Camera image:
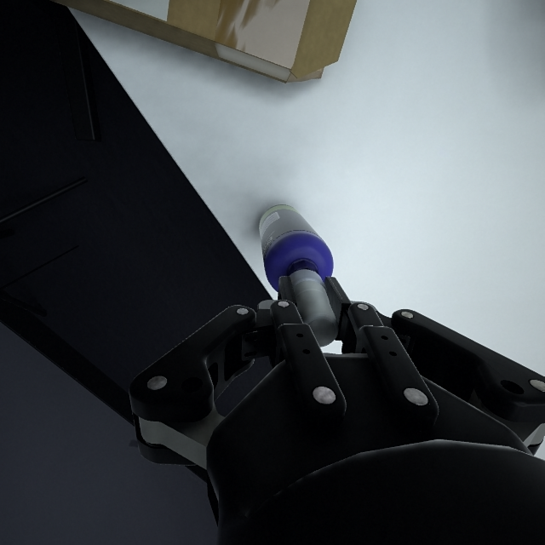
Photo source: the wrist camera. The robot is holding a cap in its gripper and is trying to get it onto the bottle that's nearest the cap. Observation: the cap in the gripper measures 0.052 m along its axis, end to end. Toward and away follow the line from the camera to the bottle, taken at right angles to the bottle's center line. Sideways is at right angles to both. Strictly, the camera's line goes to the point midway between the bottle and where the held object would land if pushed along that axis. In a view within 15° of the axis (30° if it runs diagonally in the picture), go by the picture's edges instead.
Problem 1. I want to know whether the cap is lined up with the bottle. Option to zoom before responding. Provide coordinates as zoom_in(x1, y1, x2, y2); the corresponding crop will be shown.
zoom_in(270, 240, 370, 340)
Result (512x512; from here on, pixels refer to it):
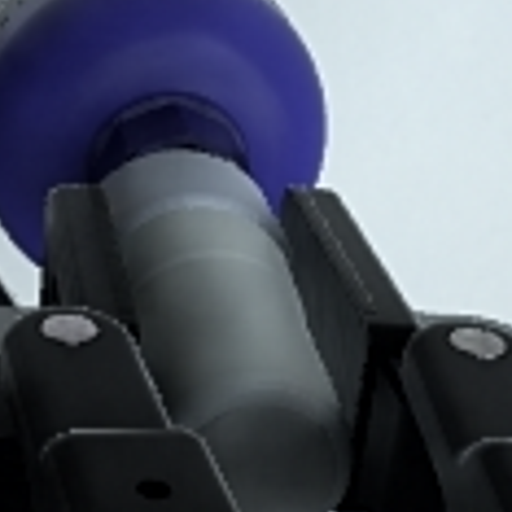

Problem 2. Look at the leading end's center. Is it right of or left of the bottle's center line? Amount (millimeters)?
Left, 2.8 mm

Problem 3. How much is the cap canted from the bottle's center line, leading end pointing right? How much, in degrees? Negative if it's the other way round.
1

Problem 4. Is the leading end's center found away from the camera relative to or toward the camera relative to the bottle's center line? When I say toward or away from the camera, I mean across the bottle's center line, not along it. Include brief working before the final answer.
Leading end at (172, 242), bottle at (182, 206)
Gap along the axis ≈ 0.8 mm
Pushed straight on, it lands at (171, 239)
Its miss has a component of 26.6 px away from the camera
Scale that way ≈ 7.21 px/mm
Offset = 26.6 / 7.21 = 3.7 mm
Answer: Away

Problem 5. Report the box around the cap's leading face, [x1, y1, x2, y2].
[72, 148, 272, 331]

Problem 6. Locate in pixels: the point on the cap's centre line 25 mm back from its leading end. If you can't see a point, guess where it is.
(207, 338)

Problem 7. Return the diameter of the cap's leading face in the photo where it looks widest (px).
202 px

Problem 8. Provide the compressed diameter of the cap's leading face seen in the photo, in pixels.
181 px

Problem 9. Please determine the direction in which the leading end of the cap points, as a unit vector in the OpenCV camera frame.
[-0.05, -0.37, 0.93]

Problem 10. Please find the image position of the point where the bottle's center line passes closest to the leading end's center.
(183, 209)
